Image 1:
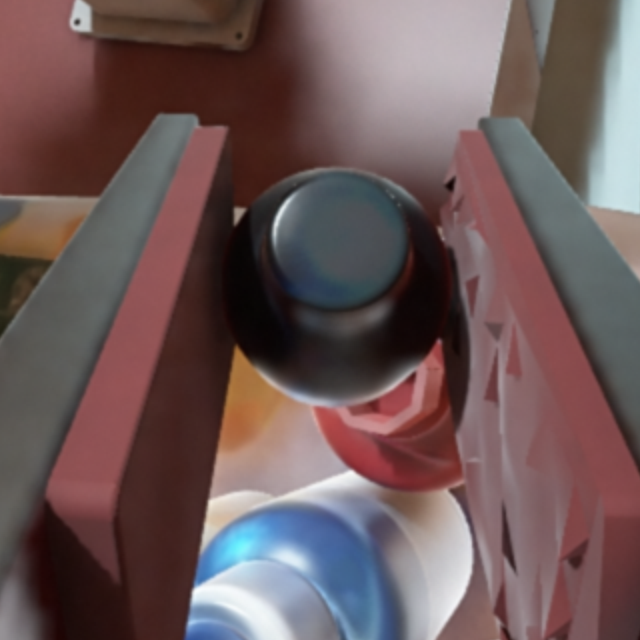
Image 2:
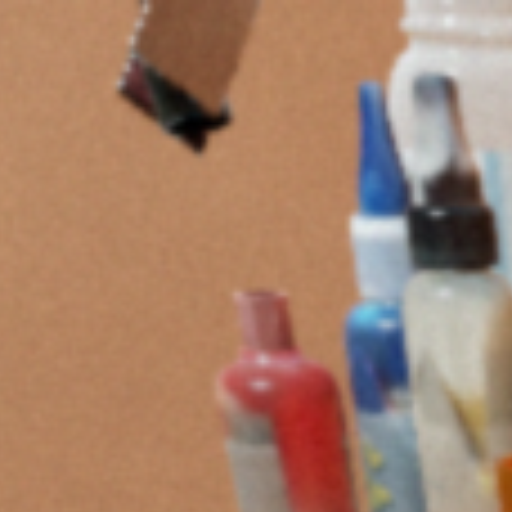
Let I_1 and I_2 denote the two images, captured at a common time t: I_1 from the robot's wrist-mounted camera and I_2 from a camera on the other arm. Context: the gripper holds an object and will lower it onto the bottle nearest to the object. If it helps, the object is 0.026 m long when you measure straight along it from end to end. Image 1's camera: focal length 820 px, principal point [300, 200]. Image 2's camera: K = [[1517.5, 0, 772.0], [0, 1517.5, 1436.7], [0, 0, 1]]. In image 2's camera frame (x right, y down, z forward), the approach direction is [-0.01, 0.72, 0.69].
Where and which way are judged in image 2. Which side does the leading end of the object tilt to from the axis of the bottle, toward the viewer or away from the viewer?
Toward

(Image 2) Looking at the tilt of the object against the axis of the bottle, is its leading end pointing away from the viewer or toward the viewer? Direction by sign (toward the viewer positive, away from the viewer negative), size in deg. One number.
17

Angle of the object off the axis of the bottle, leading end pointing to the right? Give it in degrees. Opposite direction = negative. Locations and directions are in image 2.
8

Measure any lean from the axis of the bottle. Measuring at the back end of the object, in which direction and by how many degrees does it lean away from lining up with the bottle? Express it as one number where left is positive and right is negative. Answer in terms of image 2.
+8°

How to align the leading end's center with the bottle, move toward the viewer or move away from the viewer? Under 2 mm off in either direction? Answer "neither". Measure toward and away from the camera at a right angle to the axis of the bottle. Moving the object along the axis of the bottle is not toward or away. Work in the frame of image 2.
Toward

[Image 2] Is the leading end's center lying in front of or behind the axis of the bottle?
Behind
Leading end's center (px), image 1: [333, 305]
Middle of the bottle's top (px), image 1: [374, 379]
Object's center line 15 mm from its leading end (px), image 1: [335, 276]
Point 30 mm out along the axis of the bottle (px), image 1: [301, 379]
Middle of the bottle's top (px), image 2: [260, 294]
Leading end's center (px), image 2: [197, 124]
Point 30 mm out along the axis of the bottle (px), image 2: [235, 155]
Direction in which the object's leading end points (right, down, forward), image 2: [0.20, 0.85, 0.49]
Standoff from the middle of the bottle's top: 36 mm
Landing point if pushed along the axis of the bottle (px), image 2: [230, 293]
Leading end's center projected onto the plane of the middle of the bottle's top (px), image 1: [412, 327]
